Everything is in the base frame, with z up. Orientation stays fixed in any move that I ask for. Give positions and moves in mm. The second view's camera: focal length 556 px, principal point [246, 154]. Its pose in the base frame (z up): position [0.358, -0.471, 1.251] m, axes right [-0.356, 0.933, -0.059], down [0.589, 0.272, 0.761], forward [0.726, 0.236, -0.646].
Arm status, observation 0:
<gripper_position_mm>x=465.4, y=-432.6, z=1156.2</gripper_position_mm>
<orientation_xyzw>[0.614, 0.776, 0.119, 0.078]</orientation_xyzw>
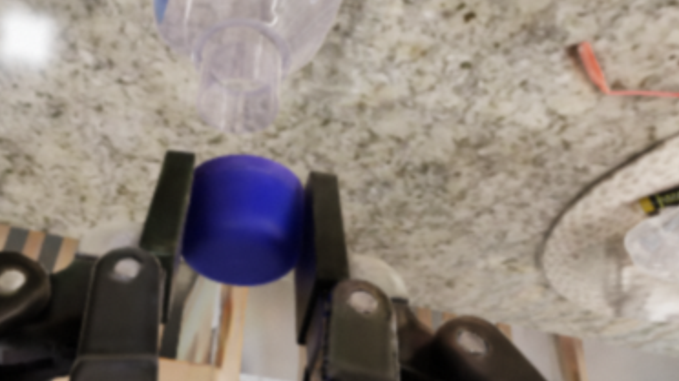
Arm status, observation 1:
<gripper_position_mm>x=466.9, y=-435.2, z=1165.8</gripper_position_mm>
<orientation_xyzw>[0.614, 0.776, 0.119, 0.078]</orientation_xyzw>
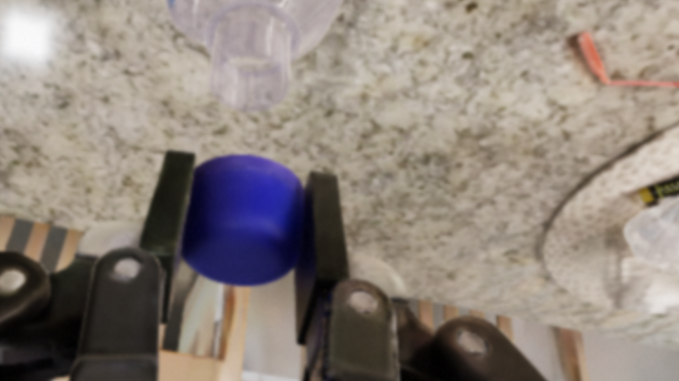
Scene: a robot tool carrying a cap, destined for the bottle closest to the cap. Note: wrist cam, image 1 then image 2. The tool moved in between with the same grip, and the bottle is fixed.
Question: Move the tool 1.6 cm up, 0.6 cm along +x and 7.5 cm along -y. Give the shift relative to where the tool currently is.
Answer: x=6.0, y=-75.0, z=16.0
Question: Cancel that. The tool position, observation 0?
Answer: x=465.4, y=-432.6, z=1156.2
